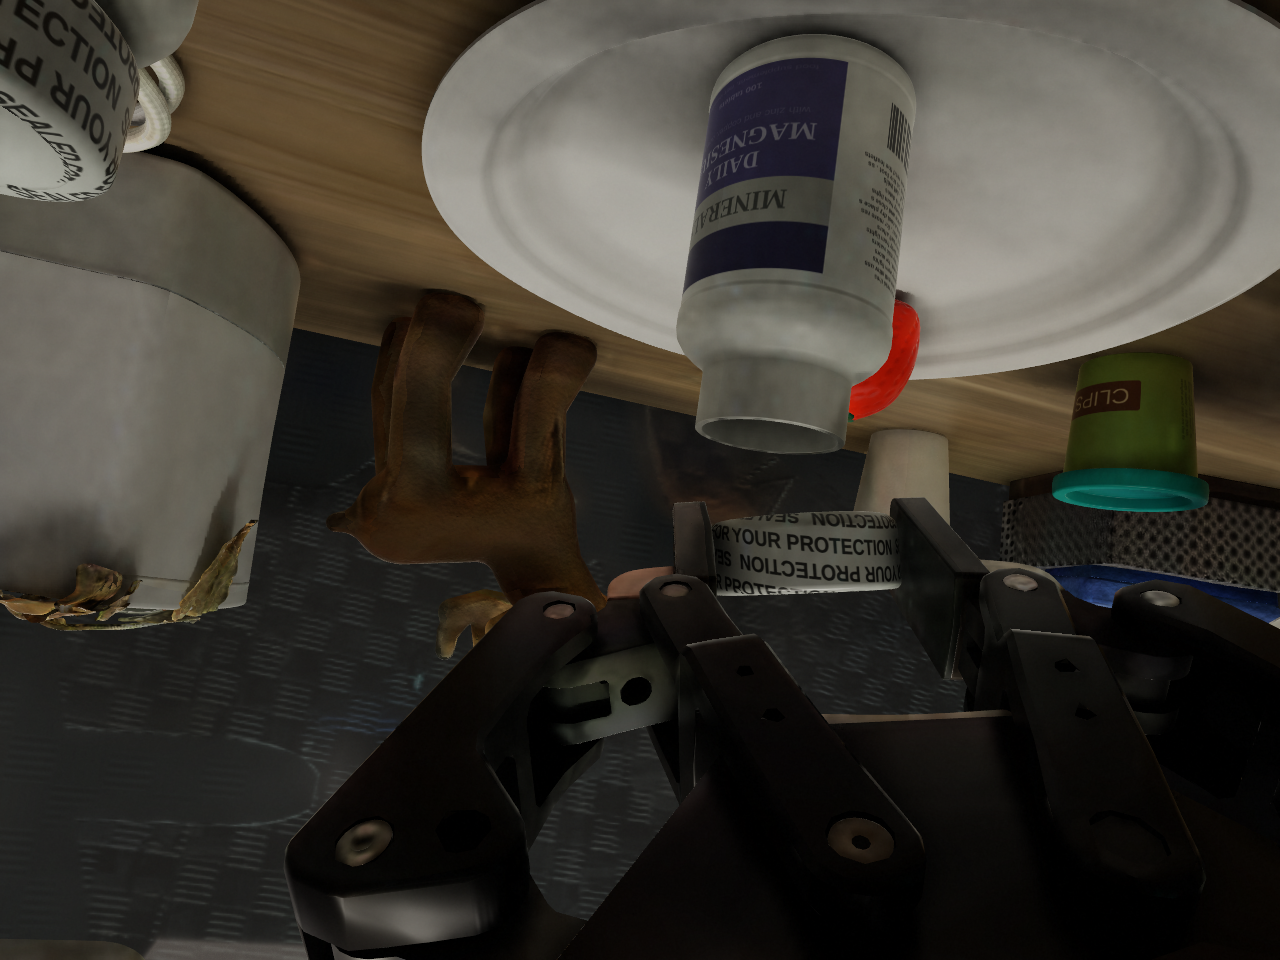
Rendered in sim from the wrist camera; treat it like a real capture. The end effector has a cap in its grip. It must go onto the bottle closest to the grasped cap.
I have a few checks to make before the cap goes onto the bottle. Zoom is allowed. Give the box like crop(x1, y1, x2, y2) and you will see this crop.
crop(540, 270, 980, 710)
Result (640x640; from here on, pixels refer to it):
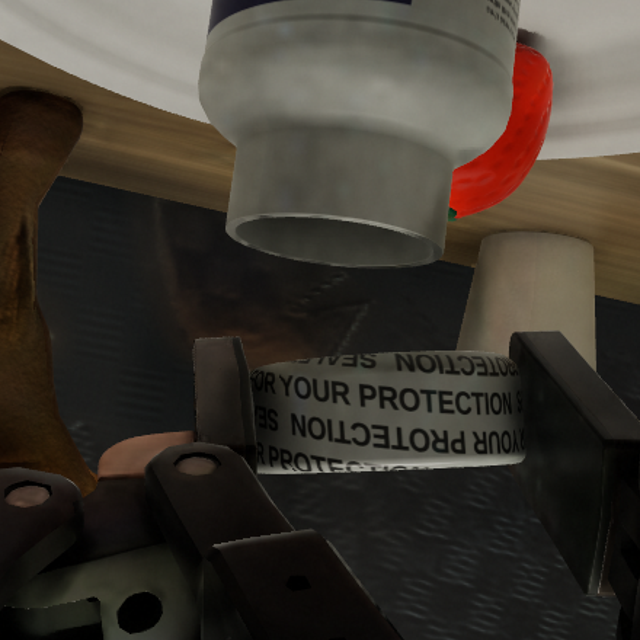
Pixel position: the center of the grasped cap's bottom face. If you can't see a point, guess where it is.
(376, 363)
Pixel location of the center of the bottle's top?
(332, 243)
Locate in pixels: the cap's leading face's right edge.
(513, 356)
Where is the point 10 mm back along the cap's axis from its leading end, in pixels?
(381, 432)
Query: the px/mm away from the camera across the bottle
1.5
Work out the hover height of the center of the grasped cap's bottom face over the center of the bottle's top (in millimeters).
16.5
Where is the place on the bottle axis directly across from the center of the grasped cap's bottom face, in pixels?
(318, 353)
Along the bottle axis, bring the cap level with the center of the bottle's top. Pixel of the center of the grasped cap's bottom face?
(389, 254)
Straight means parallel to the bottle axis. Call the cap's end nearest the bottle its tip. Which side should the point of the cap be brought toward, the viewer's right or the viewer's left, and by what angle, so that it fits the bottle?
The viewer's right, 10.8°
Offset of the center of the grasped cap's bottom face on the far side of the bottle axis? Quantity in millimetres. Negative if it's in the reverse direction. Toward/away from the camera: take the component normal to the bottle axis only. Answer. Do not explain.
3.0
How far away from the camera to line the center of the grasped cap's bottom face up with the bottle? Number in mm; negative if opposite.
-3.0
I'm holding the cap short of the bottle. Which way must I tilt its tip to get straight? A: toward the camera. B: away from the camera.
B
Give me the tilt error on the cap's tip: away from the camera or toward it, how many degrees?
Toward the camera, 2.3°
